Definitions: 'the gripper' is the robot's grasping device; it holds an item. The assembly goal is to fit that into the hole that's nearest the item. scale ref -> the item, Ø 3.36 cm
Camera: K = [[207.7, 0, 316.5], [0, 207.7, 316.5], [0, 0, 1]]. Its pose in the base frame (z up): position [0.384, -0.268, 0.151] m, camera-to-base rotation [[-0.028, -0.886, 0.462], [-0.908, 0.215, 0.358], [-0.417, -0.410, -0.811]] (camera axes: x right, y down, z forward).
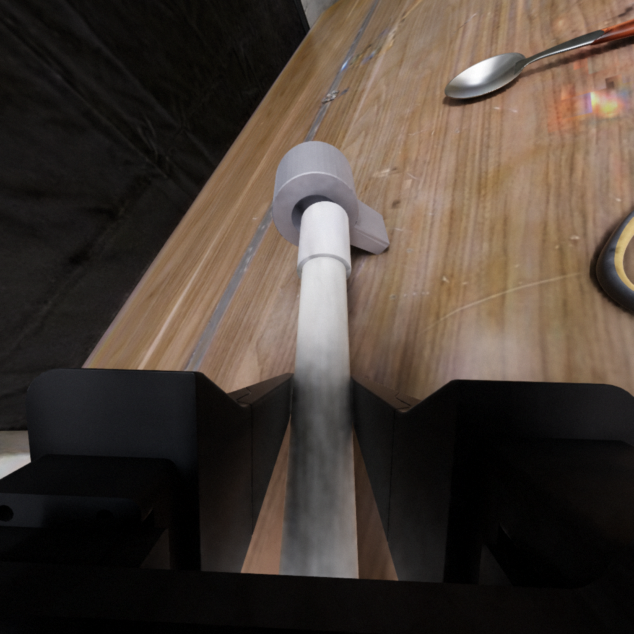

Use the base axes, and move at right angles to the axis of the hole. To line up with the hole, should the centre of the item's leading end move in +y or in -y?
+y
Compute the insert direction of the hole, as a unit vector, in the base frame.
[1.00, 0.00, 0.00]
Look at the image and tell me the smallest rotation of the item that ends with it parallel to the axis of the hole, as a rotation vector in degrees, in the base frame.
[0, 0, 3]
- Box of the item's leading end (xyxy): [301, 201, 348, 241]
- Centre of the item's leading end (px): (324, 223)
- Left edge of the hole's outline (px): (291, 219)
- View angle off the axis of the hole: 37.1°
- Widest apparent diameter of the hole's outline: 48 px
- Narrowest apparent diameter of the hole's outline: 42 px
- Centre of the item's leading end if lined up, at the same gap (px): (315, 224)
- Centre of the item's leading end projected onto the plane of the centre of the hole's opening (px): (324, 217)
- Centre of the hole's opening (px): (315, 218)
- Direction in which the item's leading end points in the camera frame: [0.03, -0.89, 0.45]
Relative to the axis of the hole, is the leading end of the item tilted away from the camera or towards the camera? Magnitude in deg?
0.8° towards
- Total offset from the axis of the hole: 0.6 cm
